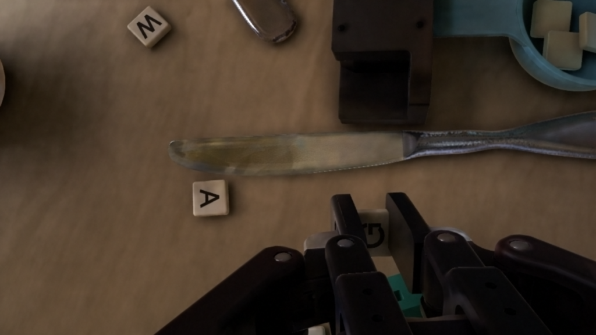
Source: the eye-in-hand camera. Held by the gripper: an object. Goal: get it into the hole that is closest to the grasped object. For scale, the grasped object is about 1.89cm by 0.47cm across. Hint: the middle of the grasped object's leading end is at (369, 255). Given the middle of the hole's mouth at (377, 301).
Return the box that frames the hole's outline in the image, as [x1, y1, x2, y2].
[351, 289, 404, 314]

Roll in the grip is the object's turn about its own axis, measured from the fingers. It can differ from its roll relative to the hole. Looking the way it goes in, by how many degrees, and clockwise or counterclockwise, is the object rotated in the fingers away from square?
It's rotated 6° clockwise away from square.

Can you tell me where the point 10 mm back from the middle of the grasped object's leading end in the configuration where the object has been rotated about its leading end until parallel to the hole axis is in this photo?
(363, 233)

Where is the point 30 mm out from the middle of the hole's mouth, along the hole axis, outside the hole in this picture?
(359, 239)

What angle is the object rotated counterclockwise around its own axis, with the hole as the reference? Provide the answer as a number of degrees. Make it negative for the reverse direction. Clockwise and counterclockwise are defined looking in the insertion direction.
-8

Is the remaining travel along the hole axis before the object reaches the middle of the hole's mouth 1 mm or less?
no

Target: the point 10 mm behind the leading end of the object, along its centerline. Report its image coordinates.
(369, 232)

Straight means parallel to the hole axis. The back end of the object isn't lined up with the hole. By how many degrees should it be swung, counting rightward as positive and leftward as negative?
-13°

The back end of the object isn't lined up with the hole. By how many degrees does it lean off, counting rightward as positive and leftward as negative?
+13°

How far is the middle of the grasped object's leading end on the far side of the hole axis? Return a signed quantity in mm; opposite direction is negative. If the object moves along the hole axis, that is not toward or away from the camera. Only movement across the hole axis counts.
-0.4

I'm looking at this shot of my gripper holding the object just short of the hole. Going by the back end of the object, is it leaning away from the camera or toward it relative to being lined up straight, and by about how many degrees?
Away from the camera, 4°

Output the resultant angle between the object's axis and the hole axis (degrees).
14
